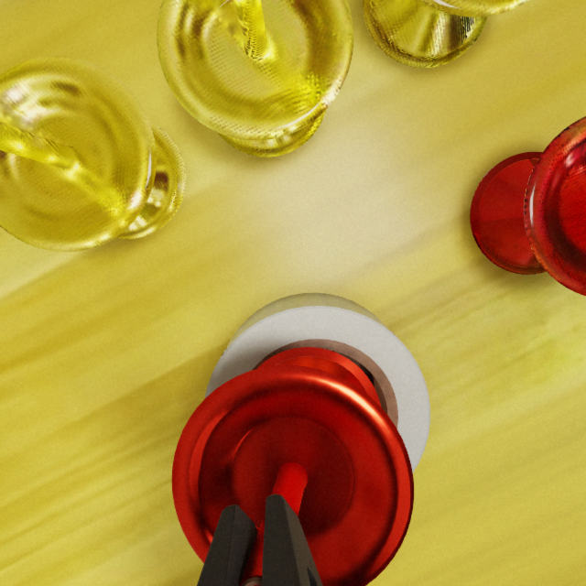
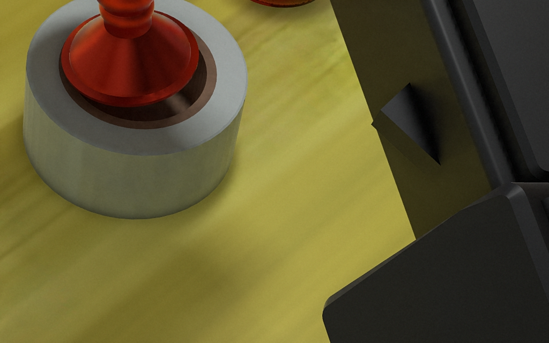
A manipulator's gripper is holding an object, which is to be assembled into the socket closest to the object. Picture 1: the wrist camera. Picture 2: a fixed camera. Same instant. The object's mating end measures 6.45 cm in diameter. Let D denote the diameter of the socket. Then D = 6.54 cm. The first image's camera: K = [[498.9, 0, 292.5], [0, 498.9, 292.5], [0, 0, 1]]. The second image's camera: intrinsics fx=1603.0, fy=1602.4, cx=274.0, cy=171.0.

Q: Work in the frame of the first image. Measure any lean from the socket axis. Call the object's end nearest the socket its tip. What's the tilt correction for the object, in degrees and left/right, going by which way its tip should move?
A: 6° left

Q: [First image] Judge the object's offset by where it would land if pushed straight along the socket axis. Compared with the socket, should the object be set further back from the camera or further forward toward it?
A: Further back

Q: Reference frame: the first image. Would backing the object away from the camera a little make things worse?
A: No

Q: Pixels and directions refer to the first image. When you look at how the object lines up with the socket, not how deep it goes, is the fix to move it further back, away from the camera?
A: Yes

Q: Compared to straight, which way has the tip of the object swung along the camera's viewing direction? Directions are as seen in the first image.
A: Away from the camera

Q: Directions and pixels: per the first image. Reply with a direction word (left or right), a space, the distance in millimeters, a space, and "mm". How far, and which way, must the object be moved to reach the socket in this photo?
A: right 3.3 mm

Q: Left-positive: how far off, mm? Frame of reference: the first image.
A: 3.3 mm

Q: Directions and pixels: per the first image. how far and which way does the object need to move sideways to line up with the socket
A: 3.3 mm right
